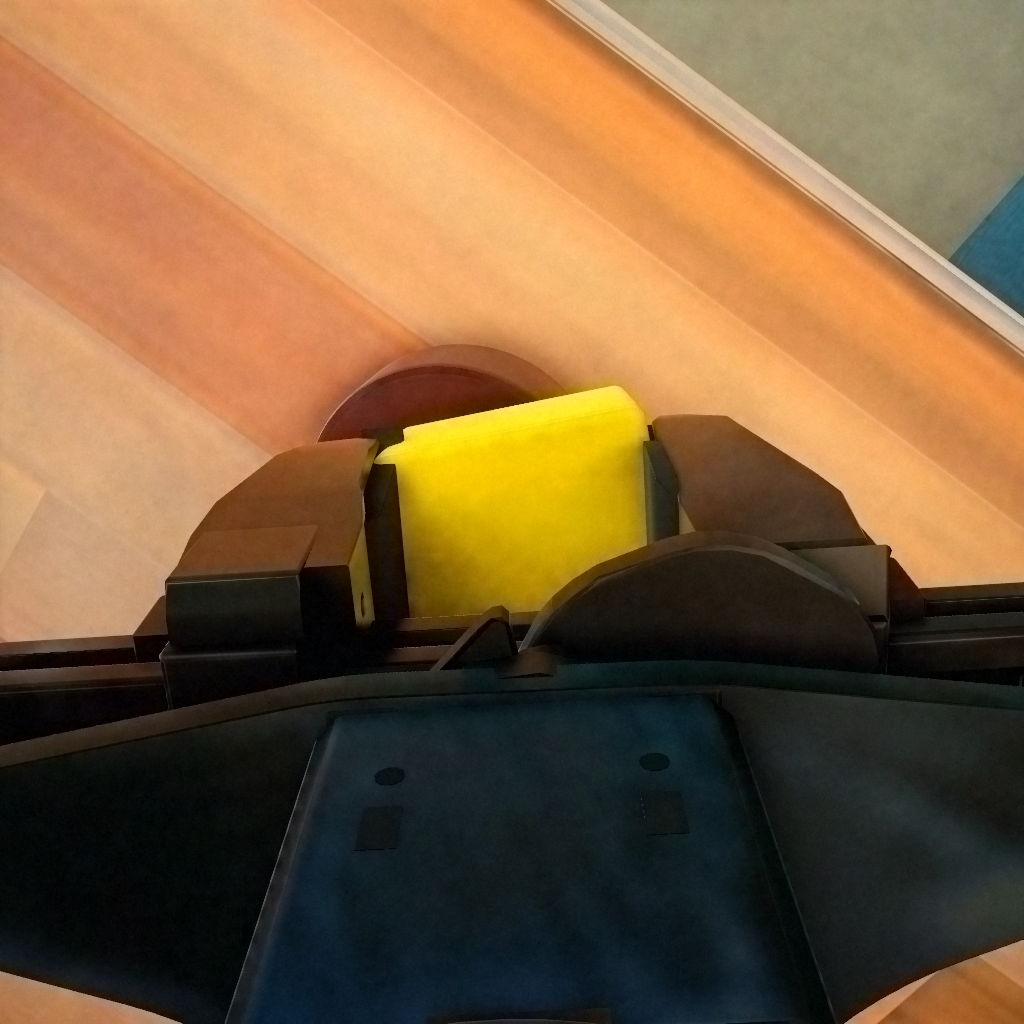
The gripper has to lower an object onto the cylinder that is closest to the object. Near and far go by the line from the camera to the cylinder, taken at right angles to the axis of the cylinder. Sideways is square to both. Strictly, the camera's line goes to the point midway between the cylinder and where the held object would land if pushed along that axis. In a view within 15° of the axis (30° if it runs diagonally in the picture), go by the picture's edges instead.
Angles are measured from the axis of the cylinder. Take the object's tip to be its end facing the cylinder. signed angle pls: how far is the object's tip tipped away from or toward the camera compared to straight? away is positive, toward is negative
+13°
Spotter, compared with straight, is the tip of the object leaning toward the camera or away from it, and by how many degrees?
Away from the camera, 13°
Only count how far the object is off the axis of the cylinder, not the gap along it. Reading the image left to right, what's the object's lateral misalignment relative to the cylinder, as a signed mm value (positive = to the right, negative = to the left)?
+10.3 mm
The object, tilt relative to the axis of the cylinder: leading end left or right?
left
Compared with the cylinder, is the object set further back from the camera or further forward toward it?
Further forward
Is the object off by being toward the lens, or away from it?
Toward the lens, 10.0 mm.
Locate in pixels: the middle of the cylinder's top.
(445, 513)
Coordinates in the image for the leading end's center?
(532, 513)
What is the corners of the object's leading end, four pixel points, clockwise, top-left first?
(398, 428), (623, 382), (663, 596), (444, 638)
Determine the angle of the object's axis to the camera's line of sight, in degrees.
10
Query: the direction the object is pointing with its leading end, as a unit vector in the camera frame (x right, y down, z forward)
[0.02, -0.18, 0.98]
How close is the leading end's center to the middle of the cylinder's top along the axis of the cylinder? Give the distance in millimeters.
8.7 mm
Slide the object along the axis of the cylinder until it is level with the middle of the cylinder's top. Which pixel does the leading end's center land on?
(542, 492)
